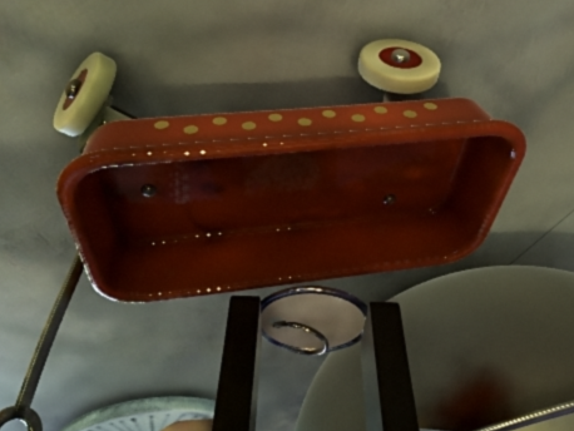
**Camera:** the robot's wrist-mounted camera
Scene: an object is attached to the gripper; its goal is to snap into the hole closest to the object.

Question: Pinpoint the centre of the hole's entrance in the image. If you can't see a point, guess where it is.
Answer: (306, 222)
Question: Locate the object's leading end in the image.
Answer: (309, 315)
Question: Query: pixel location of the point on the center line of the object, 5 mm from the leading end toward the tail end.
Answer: (309, 334)
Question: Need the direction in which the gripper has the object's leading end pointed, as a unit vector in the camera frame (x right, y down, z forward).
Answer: [0.02, -0.64, 0.76]
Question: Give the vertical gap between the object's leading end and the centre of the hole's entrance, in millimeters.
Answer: 7.7 mm
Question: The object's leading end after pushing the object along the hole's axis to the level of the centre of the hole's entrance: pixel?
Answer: (303, 289)
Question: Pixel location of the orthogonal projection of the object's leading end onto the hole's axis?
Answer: (313, 250)
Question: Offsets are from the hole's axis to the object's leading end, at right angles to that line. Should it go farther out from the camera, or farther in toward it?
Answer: Farther in toward the camera, 26.9 mm.
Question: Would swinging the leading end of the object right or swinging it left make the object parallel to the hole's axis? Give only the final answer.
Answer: left
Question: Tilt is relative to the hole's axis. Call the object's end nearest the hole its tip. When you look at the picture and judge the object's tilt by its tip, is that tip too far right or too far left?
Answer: The tip is too far right.
